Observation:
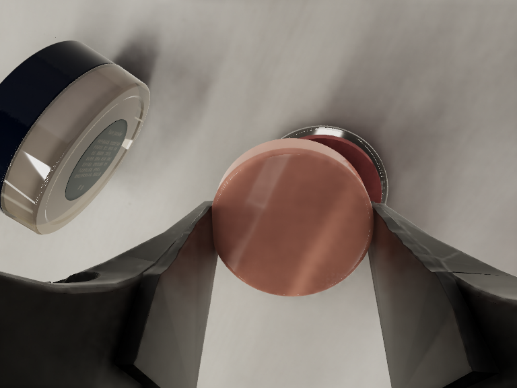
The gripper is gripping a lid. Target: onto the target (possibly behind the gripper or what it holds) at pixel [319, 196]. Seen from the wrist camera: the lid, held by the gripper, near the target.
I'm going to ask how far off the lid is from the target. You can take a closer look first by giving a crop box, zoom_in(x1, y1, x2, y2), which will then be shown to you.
zoom_in(140, 40, 420, 320)
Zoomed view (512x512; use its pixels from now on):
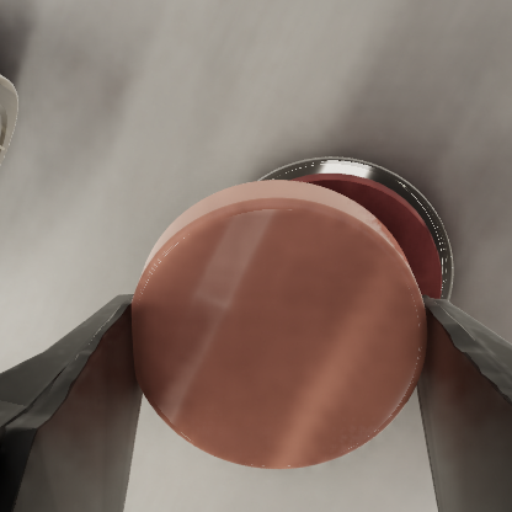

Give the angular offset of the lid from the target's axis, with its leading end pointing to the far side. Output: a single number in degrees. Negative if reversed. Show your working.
Leading end at [275, 316]
10 mm back along its center line: [275, 337]
If it were straight, that would be at [271, 338]
The difference has a component of 0.7 px to the near side
At about 4.79 px/mm, that's 0.7 / 4.79 = 0.1 mm
Its back end leans asin(0.1 / 10) = 1° that way, so its leading end points to the far side
Answer: +1

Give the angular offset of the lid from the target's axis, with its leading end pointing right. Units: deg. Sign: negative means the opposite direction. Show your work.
Leading end at [275, 316]
10 mm back along its center line: [275, 337]
If it were straight, that would be at [271, 338]
The difference has a component of 3.8 px right
At about 5.33 px/mm, that's 3.8 / 5.33 = 0.7 mm
Its back end leans asin(0.7 / 10) = 4° that way, so its leading end points left
Answer: -4

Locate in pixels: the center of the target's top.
[328, 286]

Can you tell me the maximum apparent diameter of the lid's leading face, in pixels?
279 px

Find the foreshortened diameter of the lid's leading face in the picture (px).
255 px

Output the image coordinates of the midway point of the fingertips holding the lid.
[275, 289]

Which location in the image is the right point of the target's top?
[442, 296]

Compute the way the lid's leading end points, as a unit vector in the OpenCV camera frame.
[0.07, -0.36, 0.93]

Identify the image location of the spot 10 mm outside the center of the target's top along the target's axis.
[328, 305]

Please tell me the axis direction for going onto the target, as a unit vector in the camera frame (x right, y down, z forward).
[0.14, -0.37, 0.92]

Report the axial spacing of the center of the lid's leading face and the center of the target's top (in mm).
17.4 mm

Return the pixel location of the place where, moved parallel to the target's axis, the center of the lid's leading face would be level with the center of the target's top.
[280, 283]
